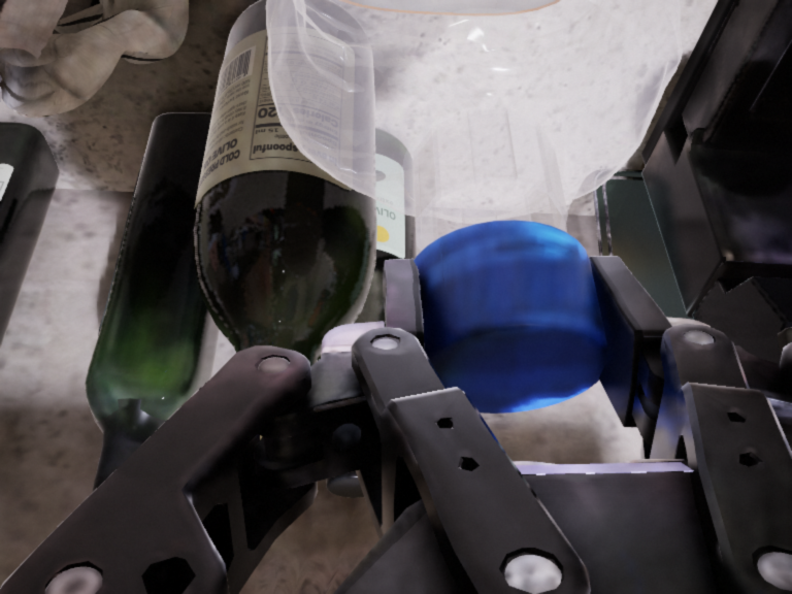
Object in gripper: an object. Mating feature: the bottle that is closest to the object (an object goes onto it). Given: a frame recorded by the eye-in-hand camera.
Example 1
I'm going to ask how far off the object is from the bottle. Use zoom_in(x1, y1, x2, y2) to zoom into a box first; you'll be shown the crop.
zoom_in(290, 130, 640, 480)
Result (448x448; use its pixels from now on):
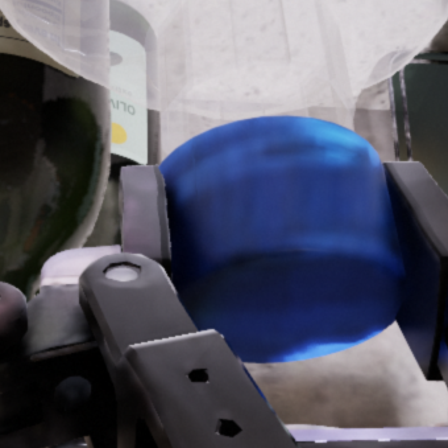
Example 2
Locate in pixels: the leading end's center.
[264, 184]
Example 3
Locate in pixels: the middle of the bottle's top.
[256, 128]
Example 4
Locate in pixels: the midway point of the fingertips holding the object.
[264, 214]
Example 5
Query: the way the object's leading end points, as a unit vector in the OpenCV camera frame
[-0.03, -0.84, 0.54]
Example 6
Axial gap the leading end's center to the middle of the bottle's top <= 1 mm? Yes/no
No
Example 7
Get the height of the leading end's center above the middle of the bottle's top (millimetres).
11.1 mm
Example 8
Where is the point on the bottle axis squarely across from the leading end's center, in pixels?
[262, 176]
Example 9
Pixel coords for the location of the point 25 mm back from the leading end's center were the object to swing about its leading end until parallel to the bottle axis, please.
[278, 304]
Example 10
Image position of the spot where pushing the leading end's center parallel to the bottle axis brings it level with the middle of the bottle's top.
[258, 137]
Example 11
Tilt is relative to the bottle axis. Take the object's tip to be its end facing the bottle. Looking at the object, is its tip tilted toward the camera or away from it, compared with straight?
toward
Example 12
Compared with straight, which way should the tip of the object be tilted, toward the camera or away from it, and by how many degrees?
Away from the camera, 3°
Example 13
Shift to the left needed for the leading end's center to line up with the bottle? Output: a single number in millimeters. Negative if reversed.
0.2
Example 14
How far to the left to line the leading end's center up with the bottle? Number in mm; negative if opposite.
0.2
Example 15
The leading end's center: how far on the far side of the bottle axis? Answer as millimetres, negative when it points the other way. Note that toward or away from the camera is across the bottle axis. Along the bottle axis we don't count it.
2.5
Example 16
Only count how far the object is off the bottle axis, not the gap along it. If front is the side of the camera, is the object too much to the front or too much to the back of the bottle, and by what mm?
Too much to the back, 2.5 mm.
